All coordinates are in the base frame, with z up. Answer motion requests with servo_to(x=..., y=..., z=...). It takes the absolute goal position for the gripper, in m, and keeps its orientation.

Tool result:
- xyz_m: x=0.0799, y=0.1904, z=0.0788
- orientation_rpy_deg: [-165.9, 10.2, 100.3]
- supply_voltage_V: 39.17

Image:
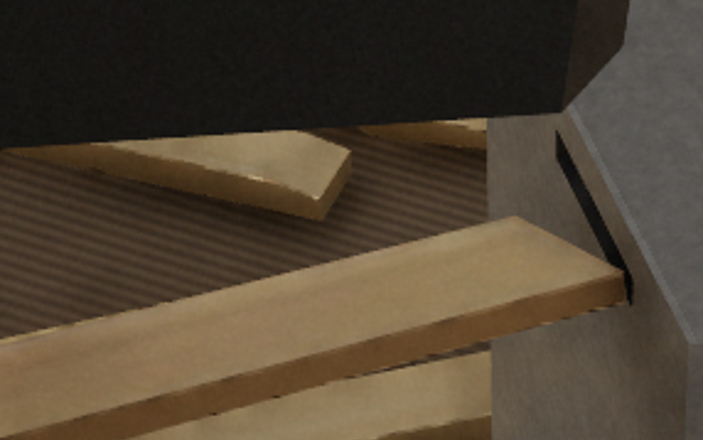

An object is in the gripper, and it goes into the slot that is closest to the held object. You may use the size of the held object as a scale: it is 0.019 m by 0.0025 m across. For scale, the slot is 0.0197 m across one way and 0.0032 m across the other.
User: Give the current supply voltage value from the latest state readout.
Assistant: 39.17 V
